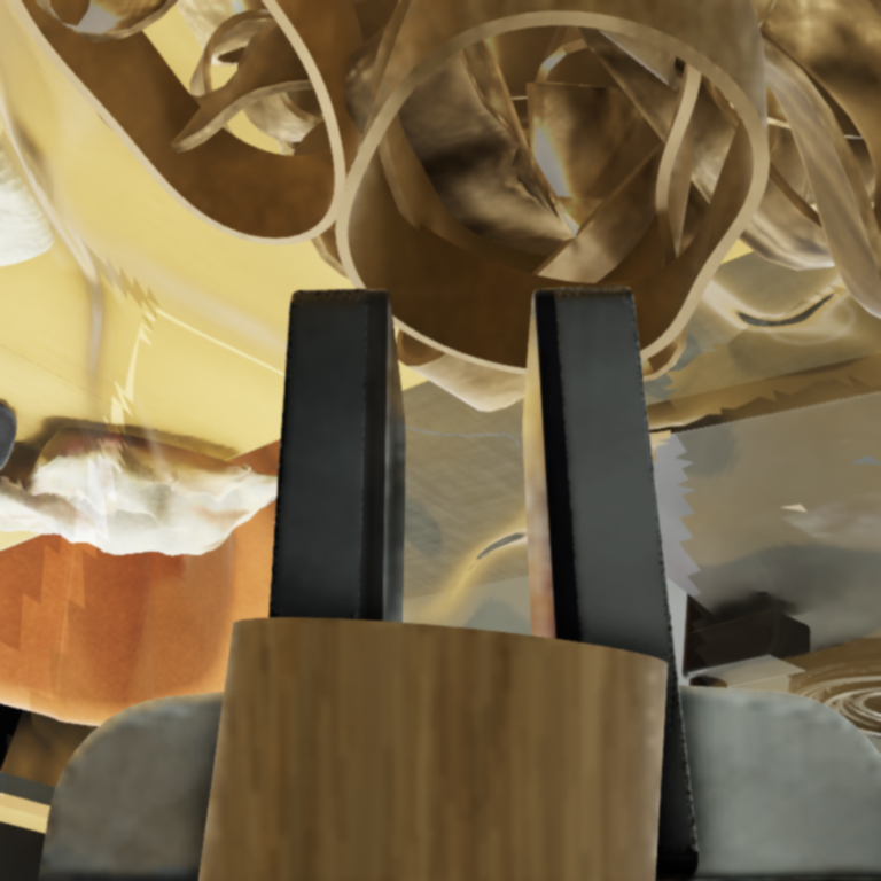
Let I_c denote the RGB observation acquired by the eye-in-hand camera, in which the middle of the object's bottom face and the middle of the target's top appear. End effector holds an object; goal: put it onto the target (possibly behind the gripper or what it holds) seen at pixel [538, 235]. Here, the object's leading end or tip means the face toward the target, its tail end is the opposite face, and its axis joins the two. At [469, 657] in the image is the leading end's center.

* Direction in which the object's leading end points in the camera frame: [0.03, -0.97, 0.26]
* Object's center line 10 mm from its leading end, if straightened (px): [439, 830]

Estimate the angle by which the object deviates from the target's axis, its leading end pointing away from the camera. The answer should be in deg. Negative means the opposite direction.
-14

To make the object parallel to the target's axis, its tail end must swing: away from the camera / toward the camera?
Toward
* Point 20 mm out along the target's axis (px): [504, 436]
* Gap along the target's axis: 40.1 mm
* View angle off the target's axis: 50 degrees

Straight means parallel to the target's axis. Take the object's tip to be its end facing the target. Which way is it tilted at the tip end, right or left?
left

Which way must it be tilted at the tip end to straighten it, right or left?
right
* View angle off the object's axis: 87 degrees

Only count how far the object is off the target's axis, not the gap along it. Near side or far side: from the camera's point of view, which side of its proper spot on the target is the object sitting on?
Near side

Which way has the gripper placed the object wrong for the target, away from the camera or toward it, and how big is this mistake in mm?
Toward the camera, 8.3 mm.

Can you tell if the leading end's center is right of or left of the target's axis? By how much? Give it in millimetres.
Right, 0.1 mm
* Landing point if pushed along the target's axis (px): [551, 167]
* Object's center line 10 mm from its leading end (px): [465, 834]
